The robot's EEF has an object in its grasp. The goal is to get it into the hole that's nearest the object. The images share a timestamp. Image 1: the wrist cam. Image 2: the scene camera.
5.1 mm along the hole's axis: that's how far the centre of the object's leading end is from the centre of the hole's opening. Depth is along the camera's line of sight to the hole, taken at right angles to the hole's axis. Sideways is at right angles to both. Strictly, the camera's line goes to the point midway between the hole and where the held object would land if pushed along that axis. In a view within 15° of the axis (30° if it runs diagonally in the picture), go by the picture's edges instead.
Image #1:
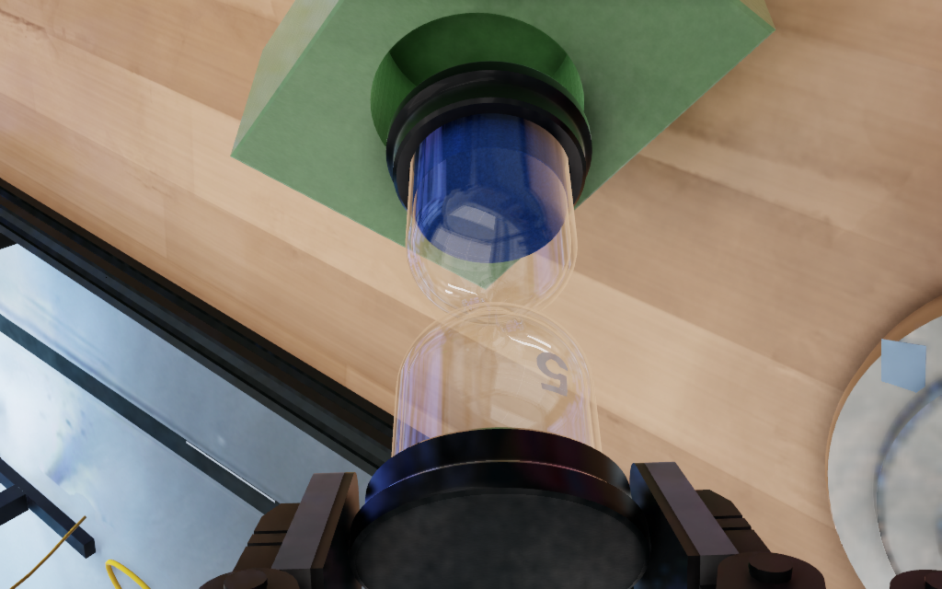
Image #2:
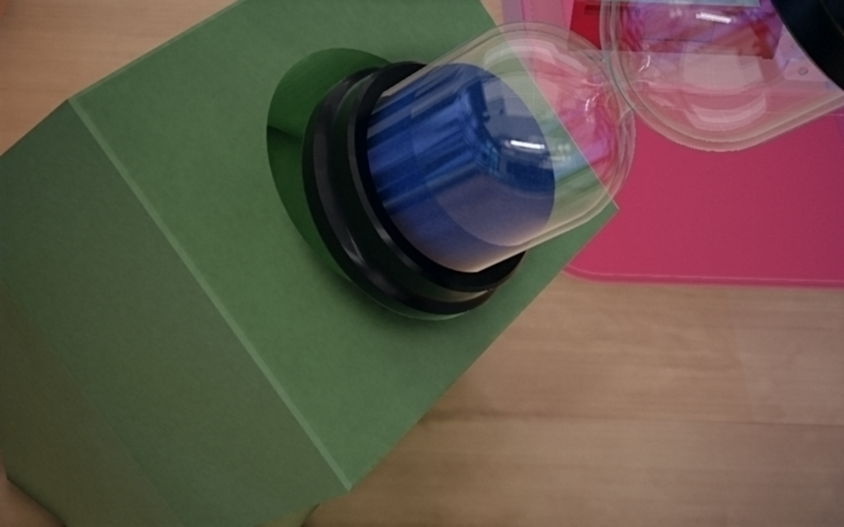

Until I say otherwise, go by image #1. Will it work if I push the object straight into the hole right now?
Not yet. Move the object 2.7 mm left and 6.4 mm toward the camera. Then guide it straight in.
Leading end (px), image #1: [488, 146]
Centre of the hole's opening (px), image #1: [477, 109]
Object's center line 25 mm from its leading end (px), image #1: [490, 221]
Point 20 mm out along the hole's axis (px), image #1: [476, 165]
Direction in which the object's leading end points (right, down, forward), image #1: [0.00, -0.74, 0.67]
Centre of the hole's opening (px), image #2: [377, 170]
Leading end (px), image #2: [404, 196]
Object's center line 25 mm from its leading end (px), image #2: [501, 144]
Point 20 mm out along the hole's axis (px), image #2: [450, 127]
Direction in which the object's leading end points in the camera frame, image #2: [-0.65, 0.31, 0.69]
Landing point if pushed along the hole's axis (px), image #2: [386, 206]
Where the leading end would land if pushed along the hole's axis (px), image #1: [488, 132]
